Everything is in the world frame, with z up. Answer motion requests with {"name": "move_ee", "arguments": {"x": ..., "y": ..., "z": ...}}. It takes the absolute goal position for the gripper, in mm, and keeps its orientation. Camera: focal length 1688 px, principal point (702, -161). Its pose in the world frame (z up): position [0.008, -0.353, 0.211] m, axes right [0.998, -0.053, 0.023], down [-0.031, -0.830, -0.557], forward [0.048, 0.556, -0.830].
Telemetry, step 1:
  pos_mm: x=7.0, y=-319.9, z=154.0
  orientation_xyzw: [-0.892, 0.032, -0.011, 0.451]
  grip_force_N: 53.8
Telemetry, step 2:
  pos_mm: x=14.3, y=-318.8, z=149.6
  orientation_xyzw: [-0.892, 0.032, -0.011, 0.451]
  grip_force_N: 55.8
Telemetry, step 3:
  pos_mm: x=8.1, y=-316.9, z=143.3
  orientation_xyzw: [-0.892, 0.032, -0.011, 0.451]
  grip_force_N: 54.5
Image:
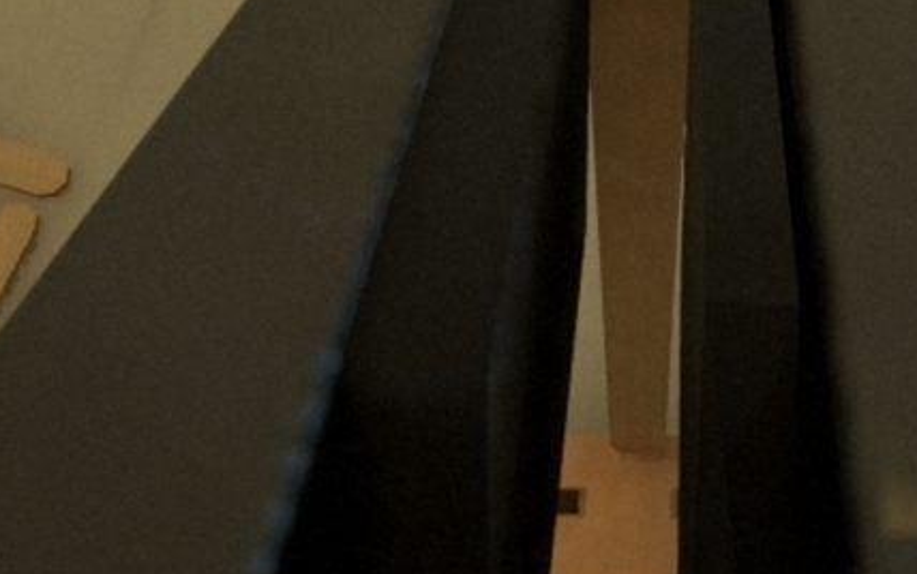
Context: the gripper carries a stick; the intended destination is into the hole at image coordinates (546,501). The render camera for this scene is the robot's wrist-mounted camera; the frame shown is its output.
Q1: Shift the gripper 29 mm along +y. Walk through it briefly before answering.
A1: Now at x=8.1, y=-316.9, z=143.3
Move by x=0.0, y=29.0, z=0.0
x: 8.1 + 0.0 = 8.1
y: -316.9 + 29.0 = -287.9
z: 143.3 + 0.0 = 143.3
So: {"name": "move_ee", "arguments": {"x": 8.1, "y": -287.9, "z": 143.3}}
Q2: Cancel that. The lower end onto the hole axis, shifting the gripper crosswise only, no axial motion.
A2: {"name": "move_ee", "arguments": {"x": -1.5, "y": -321.2, "z": 143.3}}
